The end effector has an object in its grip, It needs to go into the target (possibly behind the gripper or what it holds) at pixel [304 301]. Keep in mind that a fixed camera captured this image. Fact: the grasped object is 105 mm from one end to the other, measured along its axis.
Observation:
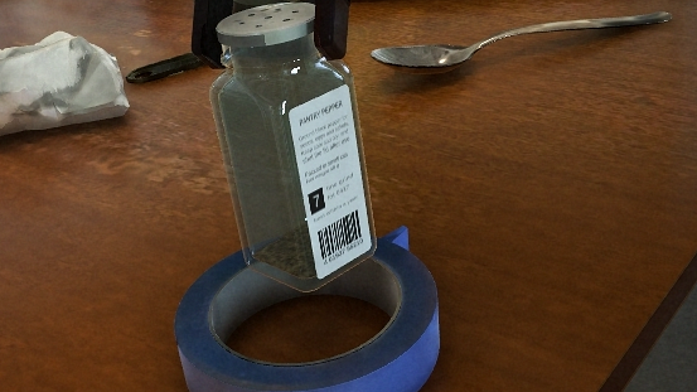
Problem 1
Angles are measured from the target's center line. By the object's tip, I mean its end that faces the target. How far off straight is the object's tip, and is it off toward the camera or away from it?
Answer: 5.1°, toward the camera
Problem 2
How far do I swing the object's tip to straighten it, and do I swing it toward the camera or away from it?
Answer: 5.1°, away from the camera
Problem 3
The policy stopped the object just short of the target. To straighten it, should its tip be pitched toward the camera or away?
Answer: Its tip should be pitched away from the camera.
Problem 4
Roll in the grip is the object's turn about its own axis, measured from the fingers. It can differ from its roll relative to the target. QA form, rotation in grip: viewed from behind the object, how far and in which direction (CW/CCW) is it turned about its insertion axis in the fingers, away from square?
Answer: 33.3° CW
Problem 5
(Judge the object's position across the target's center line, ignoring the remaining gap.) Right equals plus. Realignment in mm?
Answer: -6 mm
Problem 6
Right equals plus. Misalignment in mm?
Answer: 6 mm
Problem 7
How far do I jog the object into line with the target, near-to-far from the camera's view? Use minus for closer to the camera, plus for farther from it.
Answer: -16 mm
